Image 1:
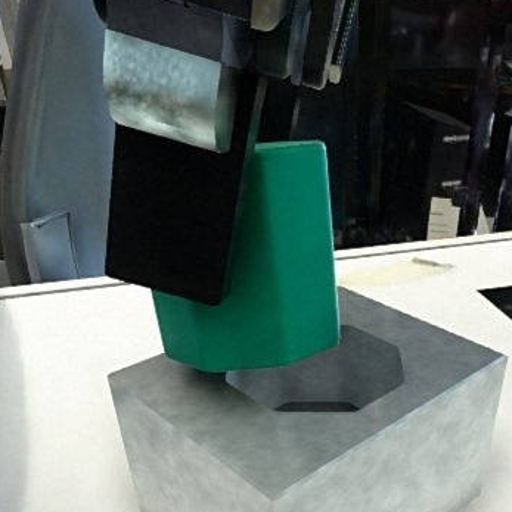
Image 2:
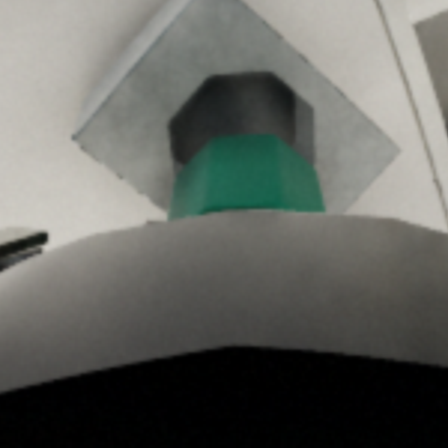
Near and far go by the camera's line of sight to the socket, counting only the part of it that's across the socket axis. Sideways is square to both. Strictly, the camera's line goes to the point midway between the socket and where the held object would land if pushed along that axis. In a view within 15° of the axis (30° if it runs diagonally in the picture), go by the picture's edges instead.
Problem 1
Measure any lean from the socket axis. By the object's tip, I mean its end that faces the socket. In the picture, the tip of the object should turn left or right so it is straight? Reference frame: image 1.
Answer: left
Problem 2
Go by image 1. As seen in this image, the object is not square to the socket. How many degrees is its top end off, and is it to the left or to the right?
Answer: 4 degrees, to the left
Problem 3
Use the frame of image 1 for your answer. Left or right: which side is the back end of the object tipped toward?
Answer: Left
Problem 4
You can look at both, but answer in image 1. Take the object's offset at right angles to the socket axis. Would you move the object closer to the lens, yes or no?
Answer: Yes
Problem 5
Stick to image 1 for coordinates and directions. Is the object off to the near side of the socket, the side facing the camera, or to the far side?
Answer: far
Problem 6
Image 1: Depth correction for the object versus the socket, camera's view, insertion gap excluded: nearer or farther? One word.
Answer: nearer
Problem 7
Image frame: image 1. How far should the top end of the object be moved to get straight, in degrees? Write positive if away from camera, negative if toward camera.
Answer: -9°
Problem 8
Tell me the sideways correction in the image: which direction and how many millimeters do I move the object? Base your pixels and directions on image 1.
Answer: Right, 13.6 mm
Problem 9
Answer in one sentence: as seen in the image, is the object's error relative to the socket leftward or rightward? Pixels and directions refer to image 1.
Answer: Its error is leftward.
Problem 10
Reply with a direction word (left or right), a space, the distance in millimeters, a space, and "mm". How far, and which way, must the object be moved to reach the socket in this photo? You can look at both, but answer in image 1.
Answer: right 13.6 mm
